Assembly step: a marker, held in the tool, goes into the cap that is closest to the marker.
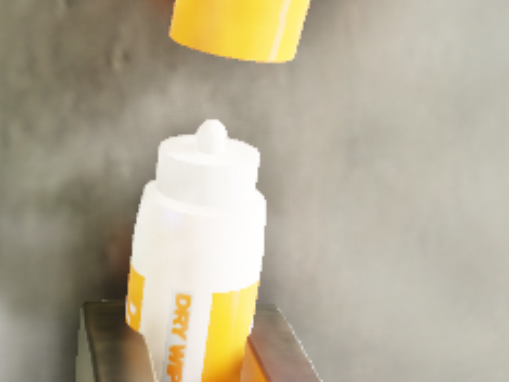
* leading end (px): [213, 120]
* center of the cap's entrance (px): [231, 45]
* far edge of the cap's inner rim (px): [233, 35]
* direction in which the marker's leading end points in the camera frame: [0.04, -0.88, -0.47]
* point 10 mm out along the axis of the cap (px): [214, 124]
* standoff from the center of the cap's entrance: 9.4 mm
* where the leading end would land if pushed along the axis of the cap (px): [230, 45]
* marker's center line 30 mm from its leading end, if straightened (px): [166, 332]
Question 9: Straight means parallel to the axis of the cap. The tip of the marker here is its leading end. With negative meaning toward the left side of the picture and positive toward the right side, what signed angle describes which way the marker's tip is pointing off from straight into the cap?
-5.0°
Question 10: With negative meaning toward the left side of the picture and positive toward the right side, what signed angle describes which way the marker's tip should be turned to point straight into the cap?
+5.0°
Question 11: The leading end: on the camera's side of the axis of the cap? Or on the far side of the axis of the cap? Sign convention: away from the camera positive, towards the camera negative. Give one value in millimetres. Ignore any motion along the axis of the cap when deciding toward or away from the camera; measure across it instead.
-0.4
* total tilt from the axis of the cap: 5.4°
